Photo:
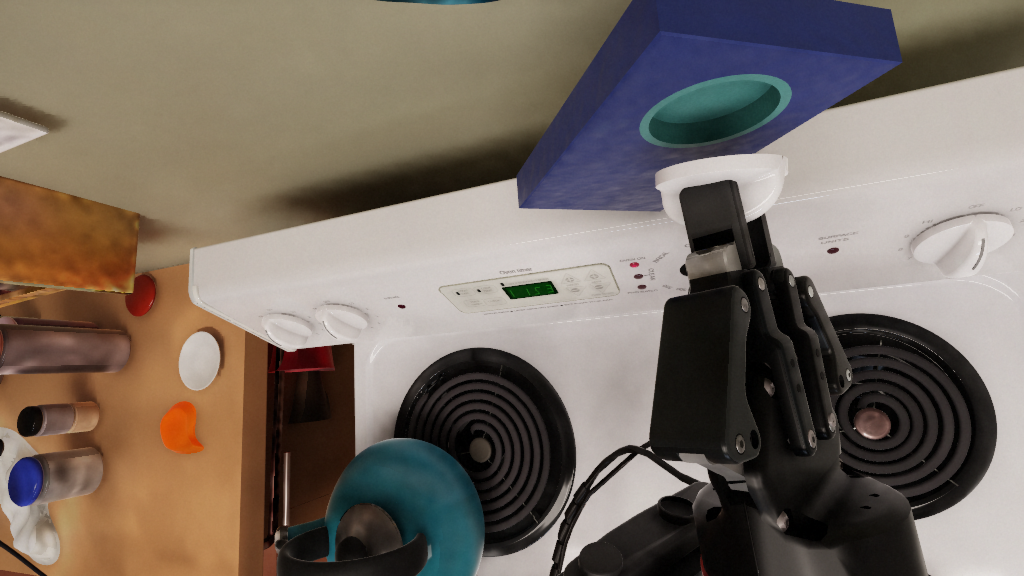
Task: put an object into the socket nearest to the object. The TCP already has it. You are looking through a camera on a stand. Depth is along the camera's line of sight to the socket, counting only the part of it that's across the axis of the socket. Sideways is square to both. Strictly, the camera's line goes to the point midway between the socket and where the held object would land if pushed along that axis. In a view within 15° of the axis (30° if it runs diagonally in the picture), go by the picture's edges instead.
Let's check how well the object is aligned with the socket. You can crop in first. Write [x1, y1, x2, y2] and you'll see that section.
[600, 30, 870, 300]
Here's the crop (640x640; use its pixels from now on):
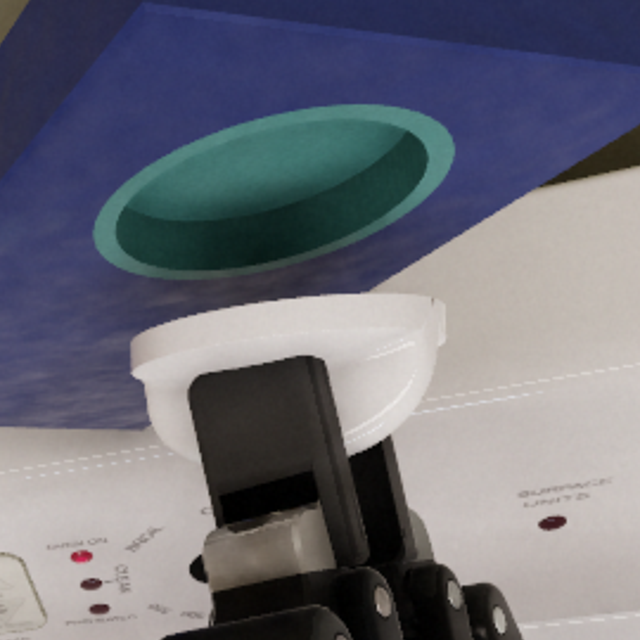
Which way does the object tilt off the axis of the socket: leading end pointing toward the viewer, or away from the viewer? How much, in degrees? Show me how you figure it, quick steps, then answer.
Leading end at (280, 328)
10 mm back along its center line: (282, 386)
If it were straight, that would be at (288, 383)
The difference has a component of 3.0 px away from the viewer
At about 1.75 px/mm, that's 3.0 / 1.75 = 1.7 mm
Its tail end leans asin(1.7 / 10) = 10° that way, so its leading end points toward the viewer
Answer: 10° toward
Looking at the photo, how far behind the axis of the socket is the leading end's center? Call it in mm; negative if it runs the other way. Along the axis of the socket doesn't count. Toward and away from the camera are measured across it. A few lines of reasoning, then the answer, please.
Leading end at (280, 328), socket at (264, 204)
Gap along the axis ≈ 23.6 mm
Pushed straight in, it lands at (262, 203)
Its miss has a component of 1.1 px toward the viewer
Scale that way ≈ 2.48 px/mm
Offset = 1.1 / 2.48 = 0.4 mm
Answer: -0.4
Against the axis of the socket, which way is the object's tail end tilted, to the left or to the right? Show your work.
Leading end at (280, 328)
10 mm back along its center line: (282, 386)
If it were straight, that would be at (288, 383)
The difference has a component of 6.1 px to the left
At about 6.28 px/mm, that's 6.1 / 6.28 = 1.0 mm
Its tail end leans asin(1.0 / 10) = 6° that way, so its leading end points to the right
Answer: Left
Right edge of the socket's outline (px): (428, 162)
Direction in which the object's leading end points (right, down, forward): [-0.05, -1.00, -0.03]
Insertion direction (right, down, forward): [-0.07, -0.98, 0.17]
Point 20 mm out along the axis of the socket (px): (280, 309)
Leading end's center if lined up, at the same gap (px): (283, 329)
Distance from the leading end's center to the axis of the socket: 0.6 mm
